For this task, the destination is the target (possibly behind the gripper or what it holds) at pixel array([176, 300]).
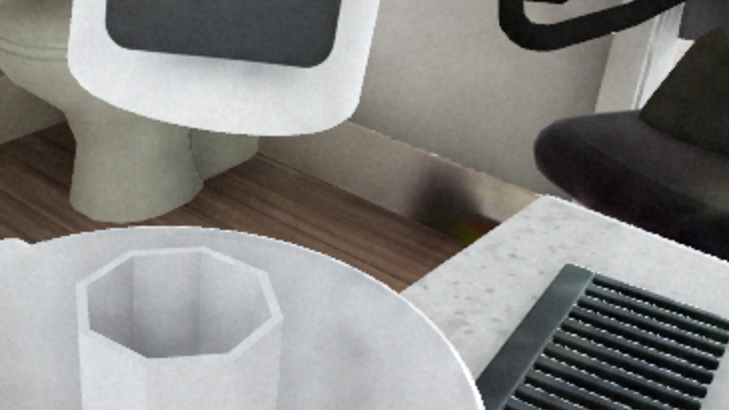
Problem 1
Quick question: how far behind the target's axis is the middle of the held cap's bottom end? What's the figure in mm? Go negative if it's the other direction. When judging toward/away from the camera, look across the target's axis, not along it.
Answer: -0.4
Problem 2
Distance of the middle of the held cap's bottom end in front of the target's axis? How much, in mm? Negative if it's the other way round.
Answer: 0.4
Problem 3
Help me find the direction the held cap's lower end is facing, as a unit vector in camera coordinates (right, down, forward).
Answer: [-0.15, 0.90, 0.40]
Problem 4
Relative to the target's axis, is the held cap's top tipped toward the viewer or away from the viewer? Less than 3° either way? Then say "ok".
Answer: away
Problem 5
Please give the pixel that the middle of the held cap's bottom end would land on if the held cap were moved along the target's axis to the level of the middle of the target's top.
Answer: (205, 302)
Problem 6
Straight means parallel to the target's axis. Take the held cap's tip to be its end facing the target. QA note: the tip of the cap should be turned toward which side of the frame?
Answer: Right
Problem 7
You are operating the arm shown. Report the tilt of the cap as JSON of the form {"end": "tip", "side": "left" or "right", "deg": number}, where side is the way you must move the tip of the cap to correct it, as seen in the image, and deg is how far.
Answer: {"end": "tip", "side": "right", "deg": 7}
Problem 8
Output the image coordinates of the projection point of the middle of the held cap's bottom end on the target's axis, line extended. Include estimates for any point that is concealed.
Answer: (178, 90)
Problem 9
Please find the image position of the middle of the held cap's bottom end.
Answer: (211, 92)
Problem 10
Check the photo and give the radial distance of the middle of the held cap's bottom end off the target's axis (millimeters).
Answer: 3.9 mm
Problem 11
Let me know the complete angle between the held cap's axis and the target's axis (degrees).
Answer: 10°
